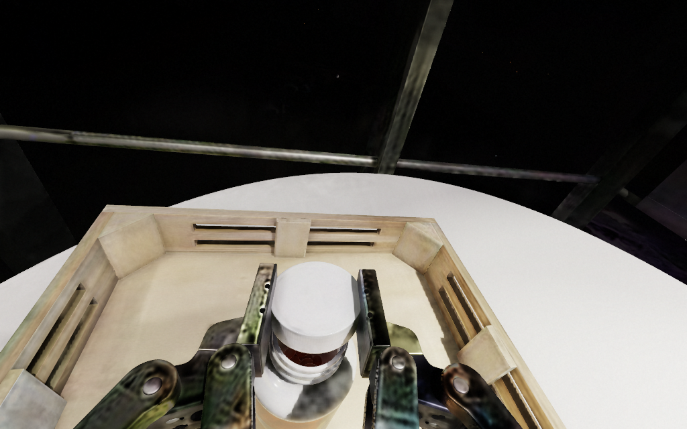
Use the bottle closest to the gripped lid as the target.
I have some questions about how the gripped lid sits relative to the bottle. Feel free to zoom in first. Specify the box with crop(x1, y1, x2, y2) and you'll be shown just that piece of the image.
crop(220, 279, 370, 429)
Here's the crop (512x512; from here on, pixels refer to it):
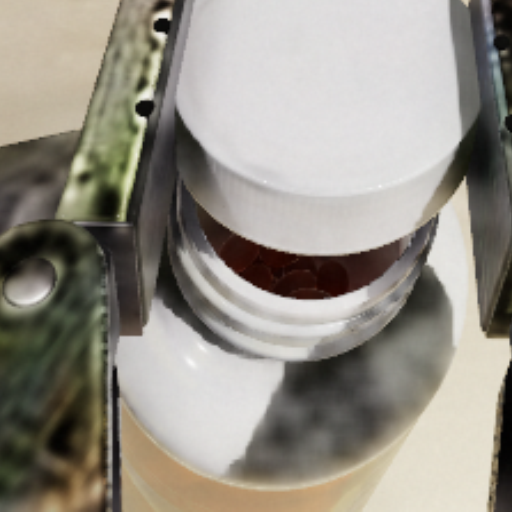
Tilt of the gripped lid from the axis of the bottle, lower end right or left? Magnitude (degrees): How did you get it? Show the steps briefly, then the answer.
Lower end at [326, 108]
10 mm back along its center line: [330, 57]
If it were straight, that would be at [337, 66]
The difference has a component of 8.6 px left
At about 8.03 px/mm, that's 8.6 / 8.03 = 1.1 mm
Its rear end leans asin(1.1 / 10) = 6° that way, so its lower end points right
Answer: right, 6°
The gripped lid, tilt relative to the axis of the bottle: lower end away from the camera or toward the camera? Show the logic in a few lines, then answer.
If it were straight, the gripped lid would be seen about 31° from end-on
It's seen about 37° from end-on
Its rear end leans 37 - 31 = 6° away from the camera, so its lower end points toward the camera
Answer: toward
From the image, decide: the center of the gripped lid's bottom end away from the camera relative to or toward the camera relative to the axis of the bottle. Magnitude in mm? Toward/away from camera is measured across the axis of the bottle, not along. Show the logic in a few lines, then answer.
Lower end at [326, 108], bottle at [311, 174]
Gap along the axis ≈ 10.6 mm
Pushed straight on, it lands at [315, 149]
Its miss has a component of 24.9 px away from the camera
Scale that way ≈ 6.99 px/mm
Offset = 24.9 / 6.99 = 3.6 mm
Answer: away, 3.6 mm
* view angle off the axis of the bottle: 27°
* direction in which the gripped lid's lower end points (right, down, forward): [-0.11, 0.83, 0.54]
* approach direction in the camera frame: [-0.20, 0.75, 0.63]
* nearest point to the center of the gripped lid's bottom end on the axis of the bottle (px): [322, 134]
